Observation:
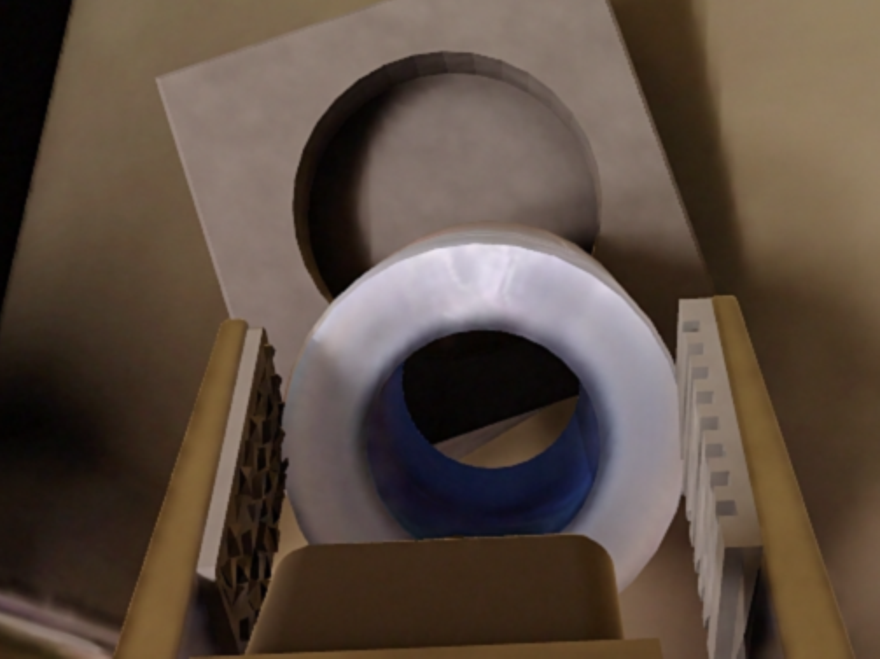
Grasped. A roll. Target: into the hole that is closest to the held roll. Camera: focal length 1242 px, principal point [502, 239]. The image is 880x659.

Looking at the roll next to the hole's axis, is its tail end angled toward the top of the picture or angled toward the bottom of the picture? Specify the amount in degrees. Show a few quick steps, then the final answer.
Leading end at [491, 380]
50 mm back along its center line: [484, 440]
If it were straight, that would be at [478, 375]
The difference has a component of 65.2 px toward the bottom of the picture
At about 7.45 px/mm, that's 65.2 / 7.45 = 8.8 mm
Its tail end leans asin(8.8 / 50) = 10° that way, so its leading end points toward the top of the picture
Answer: 10 degrees down

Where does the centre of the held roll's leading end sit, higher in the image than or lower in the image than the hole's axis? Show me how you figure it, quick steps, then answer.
Leading end at [491, 380], hole at [446, 201]
Gap along the axis ≈ 5.2 mm
Pushed straight in, it lands at [492, 380]
Its miss has a component of 178.5 px toward the bottom of the picture
Scale that way ≈ 5.5 px/mm
Offset = 178.5 / 5.5 = 32.5 mm
Answer: lower

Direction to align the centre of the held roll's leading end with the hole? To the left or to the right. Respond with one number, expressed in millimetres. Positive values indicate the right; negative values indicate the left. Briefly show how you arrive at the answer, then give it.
Leading end at [491, 380], hole at [446, 201]
Gap along the axis ≈ 5.2 mm
Pushed straight in, it lands at [492, 380]
Its miss has a component of 45.7 px to the right
Scale that way ≈ 5.51 px/mm
Offset = 45.7 / 5.51 = 8.3 mm
Answer: -8.3

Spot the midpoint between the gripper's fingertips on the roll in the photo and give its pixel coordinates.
[483, 374]

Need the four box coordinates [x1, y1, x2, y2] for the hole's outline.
[294, 52, 601, 356]

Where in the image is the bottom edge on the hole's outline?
[446, 357]

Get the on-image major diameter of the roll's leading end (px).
320

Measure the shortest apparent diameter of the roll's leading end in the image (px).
314

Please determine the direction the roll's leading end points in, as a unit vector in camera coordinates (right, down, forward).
[0.01, -0.05, 1.00]
